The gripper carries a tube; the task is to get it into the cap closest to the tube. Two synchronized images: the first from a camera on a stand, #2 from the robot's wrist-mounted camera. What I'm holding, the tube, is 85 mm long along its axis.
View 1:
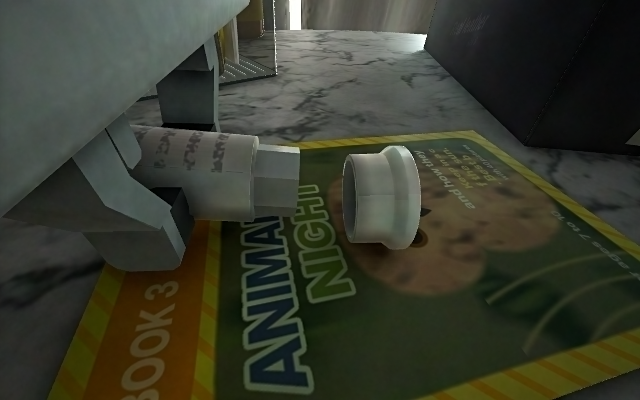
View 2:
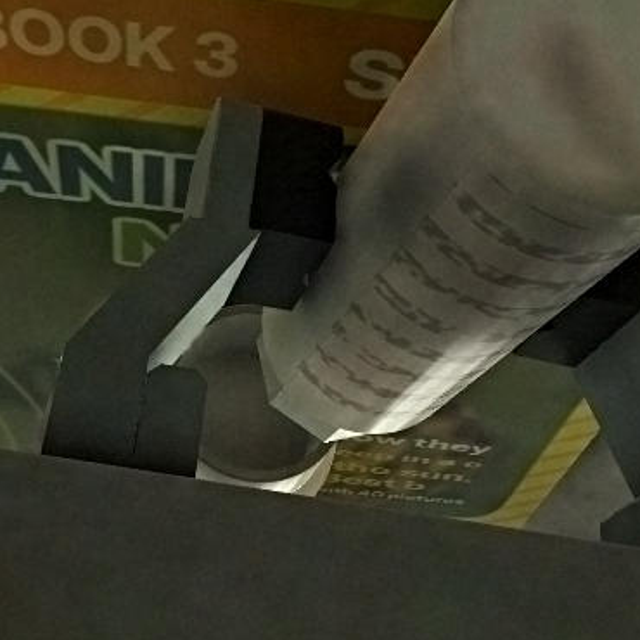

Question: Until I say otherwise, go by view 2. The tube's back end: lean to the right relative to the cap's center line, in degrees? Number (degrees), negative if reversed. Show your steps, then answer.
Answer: Leading end at (336, 360)
50 mm back along its center line: (463, 220)
If it were straight, that would be at (469, 176)
The difference has a component of 6.4 px to the left
At about 8.41 px/mm, that's 6.4 / 8.41 = 0.8 mm
Its back end leans asin(0.8 / 50) = 1° that way, so its leading end points to the right
Final answer: -1
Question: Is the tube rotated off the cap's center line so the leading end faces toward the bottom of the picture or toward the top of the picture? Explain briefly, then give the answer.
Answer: Leading end at (336, 360)
50 mm back along its center line: (463, 220)
If it were straight, that would be at (469, 176)
The difference has a component of 44.4 px toward the bottom of the picture
At about 7.49 px/mm, that's 44.4 / 7.49 = 5.9 mm
Its back end leans asin(5.9 / 50) = 7° that way, so its leading end points toward the top of the picture
Final answer: up
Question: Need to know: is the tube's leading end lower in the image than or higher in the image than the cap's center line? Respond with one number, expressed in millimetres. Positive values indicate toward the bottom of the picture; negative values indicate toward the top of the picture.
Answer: 1.6
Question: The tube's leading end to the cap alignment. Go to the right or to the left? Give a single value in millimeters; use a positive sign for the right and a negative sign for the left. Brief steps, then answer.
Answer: Leading end at (336, 360), cap at (256, 389)
Gap along the axis ≈ 16.8 mm
Pushed straight in, it lands at (303, 405)
Its miss has a component of 48.1 px to the right
Scale that way ≈ 6.38 px/mm
Offset = 48.1 / 6.38 = 7.5 mm
Final answer: -7.5
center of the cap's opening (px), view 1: (348, 198)
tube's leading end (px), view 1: (297, 182)
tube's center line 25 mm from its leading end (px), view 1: (221, 177)
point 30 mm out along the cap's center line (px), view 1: (256, 200)
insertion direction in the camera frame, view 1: [1.00, -0.02, 0.06]
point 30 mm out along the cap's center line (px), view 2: (313, 299)
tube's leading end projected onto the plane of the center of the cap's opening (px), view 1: (345, 181)
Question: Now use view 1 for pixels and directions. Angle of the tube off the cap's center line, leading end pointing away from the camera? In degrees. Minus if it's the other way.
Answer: 5
